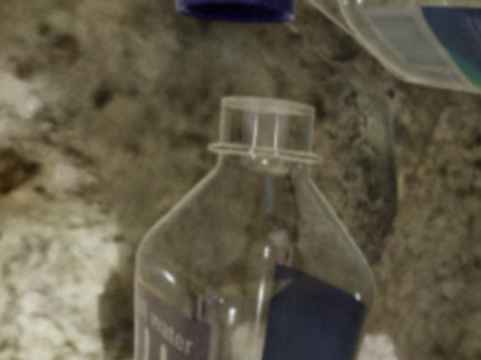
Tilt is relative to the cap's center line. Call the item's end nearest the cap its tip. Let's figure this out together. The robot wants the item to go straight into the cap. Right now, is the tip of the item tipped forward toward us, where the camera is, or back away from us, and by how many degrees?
Back away from us, 6 degrees.
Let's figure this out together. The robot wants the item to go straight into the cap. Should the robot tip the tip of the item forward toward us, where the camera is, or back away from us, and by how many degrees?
Forward toward us, 6 degrees.
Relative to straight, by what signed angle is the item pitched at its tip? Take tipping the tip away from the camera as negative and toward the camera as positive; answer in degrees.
-6°
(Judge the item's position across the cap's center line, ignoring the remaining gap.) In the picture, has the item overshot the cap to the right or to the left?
It has overshot to the right.
